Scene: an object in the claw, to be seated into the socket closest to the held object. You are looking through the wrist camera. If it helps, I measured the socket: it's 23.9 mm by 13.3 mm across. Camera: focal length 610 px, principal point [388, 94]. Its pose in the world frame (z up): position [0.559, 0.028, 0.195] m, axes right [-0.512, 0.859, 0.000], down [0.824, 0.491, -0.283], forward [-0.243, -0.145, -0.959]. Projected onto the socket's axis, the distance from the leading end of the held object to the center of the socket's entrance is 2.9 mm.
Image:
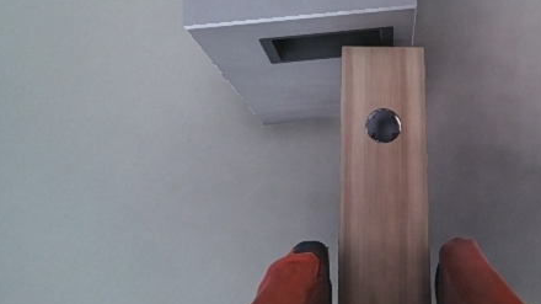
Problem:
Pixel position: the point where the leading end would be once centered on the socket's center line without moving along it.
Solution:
[330, 57]

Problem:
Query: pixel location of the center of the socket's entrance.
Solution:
[329, 46]

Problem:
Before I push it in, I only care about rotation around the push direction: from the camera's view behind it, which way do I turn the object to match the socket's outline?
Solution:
Counterclockwise

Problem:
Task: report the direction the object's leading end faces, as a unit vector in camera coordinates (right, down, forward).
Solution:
[-0.01, -0.95, 0.30]

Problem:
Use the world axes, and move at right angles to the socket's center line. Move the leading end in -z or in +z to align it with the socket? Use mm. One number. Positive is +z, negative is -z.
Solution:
0

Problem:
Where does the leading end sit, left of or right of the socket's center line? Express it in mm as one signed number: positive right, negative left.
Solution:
12

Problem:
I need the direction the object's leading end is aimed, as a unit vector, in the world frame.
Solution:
[-0.85, -0.52, -0.02]

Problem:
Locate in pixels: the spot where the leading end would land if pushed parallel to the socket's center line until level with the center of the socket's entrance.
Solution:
[381, 40]

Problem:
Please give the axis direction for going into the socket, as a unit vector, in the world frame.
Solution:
[-0.80, -0.60, 0.00]

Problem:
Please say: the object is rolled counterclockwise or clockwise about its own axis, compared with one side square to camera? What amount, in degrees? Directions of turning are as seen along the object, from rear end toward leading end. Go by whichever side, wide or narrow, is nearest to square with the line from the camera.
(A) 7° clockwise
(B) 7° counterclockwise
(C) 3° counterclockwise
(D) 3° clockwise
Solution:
D

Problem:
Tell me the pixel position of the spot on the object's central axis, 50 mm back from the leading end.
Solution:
[384, 285]

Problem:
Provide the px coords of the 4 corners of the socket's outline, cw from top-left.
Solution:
[271, 40], [381, 29], [382, 51], [281, 60]

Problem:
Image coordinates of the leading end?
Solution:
[382, 52]

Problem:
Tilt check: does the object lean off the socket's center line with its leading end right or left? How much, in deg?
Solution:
Right, 5°

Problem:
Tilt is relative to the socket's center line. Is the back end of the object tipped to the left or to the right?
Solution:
left

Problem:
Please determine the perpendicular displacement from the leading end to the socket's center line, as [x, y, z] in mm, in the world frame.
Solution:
[7.0, -9.4, -0.5]

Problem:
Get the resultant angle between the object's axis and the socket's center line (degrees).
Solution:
5°
